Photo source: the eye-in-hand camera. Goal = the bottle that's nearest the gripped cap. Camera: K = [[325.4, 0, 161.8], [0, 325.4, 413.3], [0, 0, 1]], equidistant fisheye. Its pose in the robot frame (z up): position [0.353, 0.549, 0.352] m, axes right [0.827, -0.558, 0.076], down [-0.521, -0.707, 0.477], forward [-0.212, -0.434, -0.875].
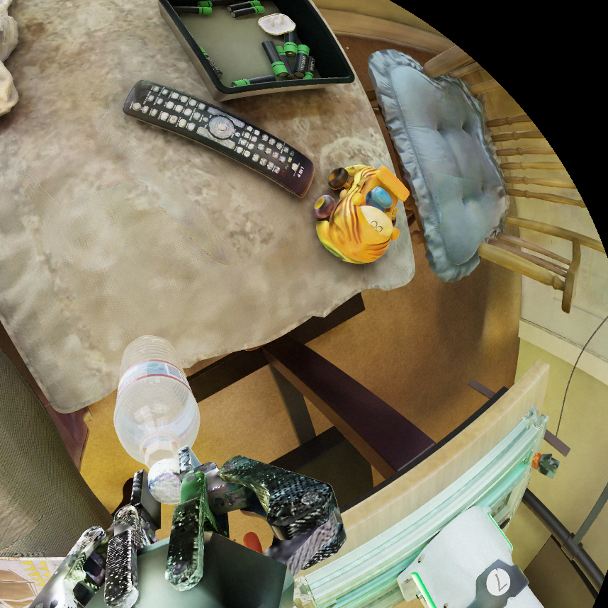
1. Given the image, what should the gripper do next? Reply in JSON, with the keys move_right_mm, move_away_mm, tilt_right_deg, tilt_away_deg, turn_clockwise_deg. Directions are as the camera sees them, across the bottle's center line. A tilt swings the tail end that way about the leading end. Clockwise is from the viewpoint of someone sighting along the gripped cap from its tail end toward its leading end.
{"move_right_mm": -3.6, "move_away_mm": -3.8, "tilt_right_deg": 2, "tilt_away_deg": 6, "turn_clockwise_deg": 0}
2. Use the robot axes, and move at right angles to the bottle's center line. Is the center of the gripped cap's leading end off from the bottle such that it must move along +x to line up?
no
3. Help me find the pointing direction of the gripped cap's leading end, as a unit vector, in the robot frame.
[-0.01, -0.11, -0.99]
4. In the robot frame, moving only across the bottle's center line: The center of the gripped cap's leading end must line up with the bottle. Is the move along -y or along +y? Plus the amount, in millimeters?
5 mm +y
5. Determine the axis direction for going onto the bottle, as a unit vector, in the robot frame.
[0.00, 0.00, -1.00]
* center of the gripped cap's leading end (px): (170, 477)
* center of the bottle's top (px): (162, 461)
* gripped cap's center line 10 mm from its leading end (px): (171, 486)
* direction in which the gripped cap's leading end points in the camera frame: [-0.02, -0.39, 0.92]
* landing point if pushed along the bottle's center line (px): (168, 465)
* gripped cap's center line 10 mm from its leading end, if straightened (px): (172, 488)
